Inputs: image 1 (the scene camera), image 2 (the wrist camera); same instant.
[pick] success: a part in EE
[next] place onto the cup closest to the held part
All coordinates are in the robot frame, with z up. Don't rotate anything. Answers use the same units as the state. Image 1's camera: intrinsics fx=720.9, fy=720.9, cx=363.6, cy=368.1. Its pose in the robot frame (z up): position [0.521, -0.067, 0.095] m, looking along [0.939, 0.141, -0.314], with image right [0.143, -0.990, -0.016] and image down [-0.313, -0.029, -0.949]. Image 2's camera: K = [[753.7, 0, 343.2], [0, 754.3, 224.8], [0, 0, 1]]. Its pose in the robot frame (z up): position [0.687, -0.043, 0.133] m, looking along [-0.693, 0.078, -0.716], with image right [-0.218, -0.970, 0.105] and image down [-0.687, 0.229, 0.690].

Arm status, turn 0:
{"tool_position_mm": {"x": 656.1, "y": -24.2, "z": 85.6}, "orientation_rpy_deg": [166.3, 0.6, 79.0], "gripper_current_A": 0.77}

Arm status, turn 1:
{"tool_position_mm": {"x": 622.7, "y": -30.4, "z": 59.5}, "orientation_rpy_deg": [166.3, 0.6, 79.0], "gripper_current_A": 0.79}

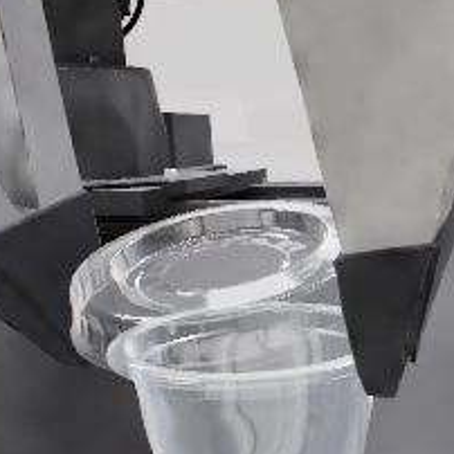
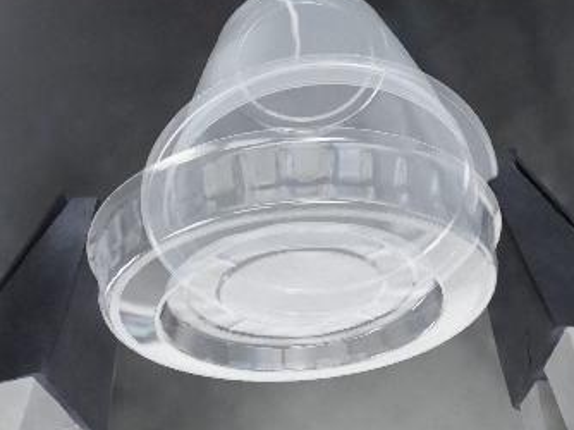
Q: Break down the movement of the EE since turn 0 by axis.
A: {"x": -33.4, "y": -6.2, "z": -26.1}

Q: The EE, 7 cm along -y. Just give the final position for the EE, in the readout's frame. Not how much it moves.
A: {"x": 622.7, "y": -100.4, "z": 59.5}
